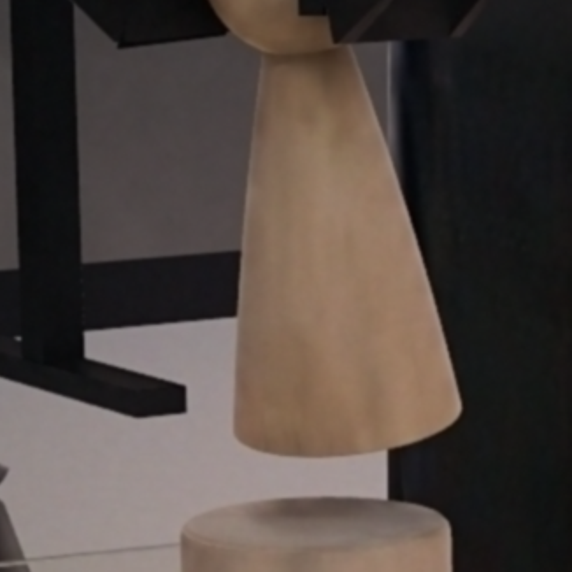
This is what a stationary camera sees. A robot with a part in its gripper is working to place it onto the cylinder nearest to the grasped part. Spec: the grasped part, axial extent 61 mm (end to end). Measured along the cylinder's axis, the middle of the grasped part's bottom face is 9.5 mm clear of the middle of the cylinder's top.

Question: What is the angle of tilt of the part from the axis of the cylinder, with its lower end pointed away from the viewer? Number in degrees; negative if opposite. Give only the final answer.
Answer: 8
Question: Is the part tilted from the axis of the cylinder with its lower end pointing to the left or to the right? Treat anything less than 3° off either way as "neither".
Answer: Right
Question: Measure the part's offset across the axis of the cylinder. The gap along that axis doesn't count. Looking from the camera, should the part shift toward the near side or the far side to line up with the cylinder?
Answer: Near side
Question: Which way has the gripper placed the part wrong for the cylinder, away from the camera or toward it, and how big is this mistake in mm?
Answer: Away from the camera, 6.9 mm.
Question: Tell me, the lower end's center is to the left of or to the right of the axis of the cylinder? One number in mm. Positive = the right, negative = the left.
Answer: 3.7
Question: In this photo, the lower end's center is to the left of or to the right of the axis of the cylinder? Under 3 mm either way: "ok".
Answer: Right
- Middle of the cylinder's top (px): (315, 519)
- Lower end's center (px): (347, 419)
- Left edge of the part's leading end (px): (233, 431)
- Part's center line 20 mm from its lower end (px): (327, 241)
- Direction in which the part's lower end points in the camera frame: [0.11, 0.95, 0.29]
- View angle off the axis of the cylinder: 79°
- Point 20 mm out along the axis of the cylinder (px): (311, 333)
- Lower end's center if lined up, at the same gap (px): (313, 431)
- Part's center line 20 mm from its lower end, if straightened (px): (343, 235)
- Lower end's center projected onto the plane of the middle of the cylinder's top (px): (349, 506)
